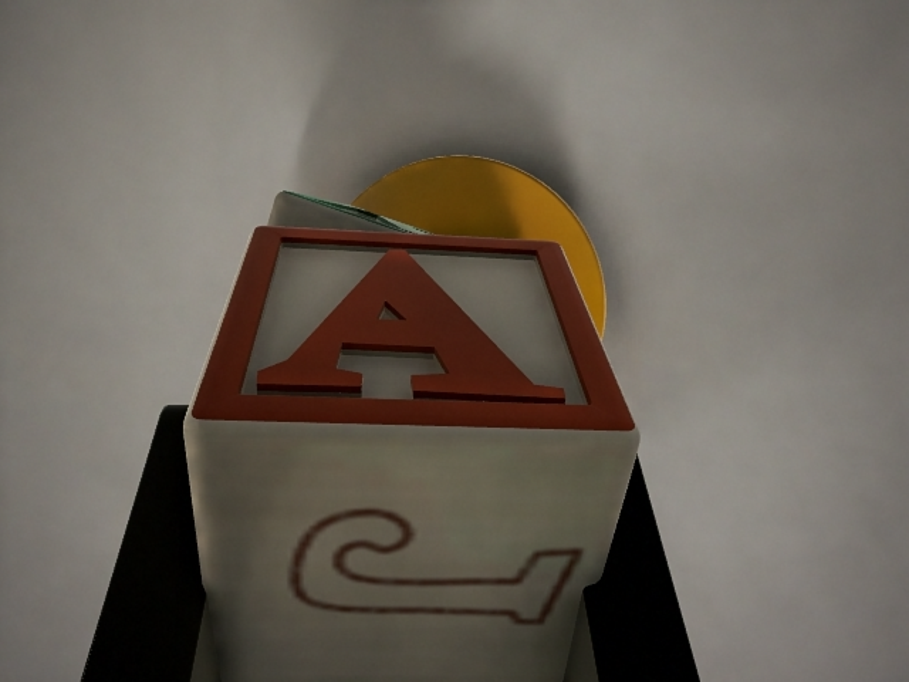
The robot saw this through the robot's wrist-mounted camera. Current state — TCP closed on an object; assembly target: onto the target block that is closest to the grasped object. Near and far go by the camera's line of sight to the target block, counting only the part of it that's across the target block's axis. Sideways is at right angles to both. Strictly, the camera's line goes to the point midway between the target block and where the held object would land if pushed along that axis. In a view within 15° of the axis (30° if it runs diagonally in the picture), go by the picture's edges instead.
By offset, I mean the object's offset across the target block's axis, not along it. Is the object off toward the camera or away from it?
toward
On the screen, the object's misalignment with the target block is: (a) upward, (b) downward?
(b) downward
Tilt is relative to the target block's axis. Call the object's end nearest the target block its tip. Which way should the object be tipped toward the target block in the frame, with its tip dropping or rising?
dropping
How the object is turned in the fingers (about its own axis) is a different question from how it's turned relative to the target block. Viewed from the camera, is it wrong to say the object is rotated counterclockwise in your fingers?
Yes
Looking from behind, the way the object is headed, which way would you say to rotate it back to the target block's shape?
Clockwise.
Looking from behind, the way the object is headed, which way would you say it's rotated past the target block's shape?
Counterclockwise.
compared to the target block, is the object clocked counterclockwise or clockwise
counterclockwise
